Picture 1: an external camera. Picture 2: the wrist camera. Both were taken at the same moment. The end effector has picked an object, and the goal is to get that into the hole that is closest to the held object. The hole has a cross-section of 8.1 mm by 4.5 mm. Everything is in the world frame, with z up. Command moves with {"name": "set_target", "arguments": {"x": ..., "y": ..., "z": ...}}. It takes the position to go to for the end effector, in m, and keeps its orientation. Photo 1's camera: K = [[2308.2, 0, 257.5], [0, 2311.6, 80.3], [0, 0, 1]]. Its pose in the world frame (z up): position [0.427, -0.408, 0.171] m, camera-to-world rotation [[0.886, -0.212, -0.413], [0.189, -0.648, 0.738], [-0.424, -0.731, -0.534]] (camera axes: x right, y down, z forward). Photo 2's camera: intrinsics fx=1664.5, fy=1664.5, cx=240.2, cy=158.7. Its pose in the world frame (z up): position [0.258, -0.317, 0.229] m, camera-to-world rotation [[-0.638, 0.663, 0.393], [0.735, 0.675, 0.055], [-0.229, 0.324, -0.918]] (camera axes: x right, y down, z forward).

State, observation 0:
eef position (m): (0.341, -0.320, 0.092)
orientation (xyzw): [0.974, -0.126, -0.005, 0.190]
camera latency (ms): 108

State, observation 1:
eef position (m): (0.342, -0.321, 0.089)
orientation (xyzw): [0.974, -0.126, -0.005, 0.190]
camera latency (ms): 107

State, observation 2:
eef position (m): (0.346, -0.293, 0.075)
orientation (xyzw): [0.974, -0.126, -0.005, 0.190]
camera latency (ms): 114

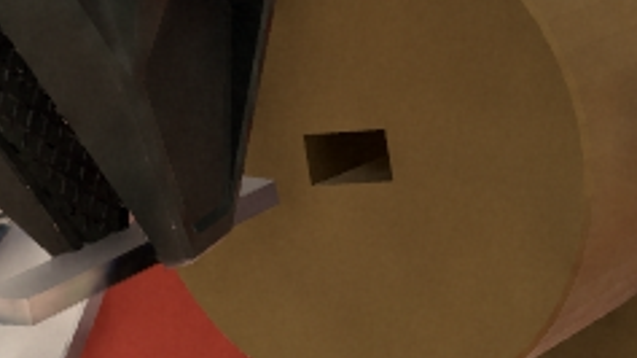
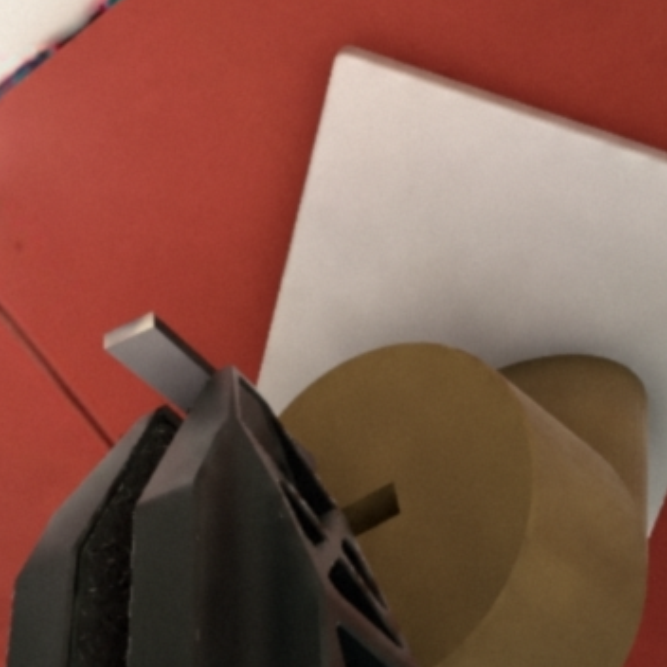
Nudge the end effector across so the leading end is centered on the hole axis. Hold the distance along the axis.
{"name": "set_target", "arguments": {"x": 0.346, "y": -0.293, "z": 0.075}}
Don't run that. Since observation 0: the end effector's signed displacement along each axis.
(0.005, 0.027, -0.017)
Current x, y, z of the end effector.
(0.346, -0.293, 0.075)
